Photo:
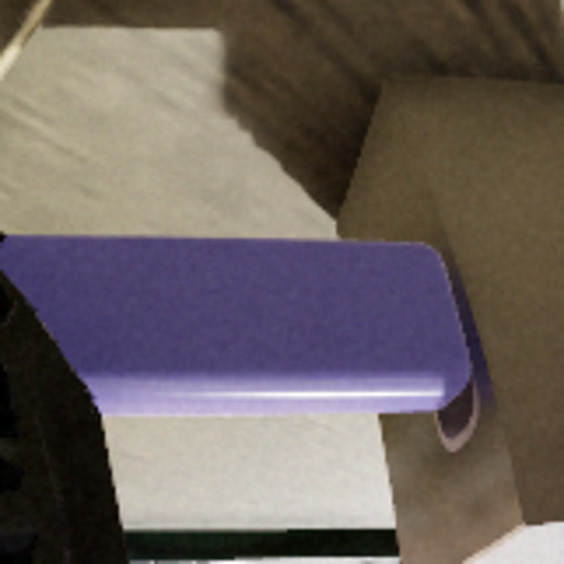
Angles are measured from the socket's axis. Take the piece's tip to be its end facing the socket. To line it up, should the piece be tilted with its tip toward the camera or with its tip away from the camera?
Tilt it 3.4° with its tip toward the camera.
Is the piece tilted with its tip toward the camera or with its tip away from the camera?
It's tilted 3.4° with its tip away from the camera.
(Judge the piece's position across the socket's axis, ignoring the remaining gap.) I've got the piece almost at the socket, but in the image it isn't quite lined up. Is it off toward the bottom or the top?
top
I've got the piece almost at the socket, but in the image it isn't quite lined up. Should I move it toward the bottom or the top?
bottom
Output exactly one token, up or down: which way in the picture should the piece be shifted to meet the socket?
down
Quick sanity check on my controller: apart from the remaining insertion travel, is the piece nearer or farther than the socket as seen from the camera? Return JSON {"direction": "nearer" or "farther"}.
{"direction": "nearer"}
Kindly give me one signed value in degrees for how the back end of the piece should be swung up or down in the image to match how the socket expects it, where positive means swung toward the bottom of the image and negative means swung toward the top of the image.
+1.9°
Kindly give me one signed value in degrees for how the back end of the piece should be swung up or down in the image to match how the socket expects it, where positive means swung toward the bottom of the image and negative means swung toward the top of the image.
+1.9°
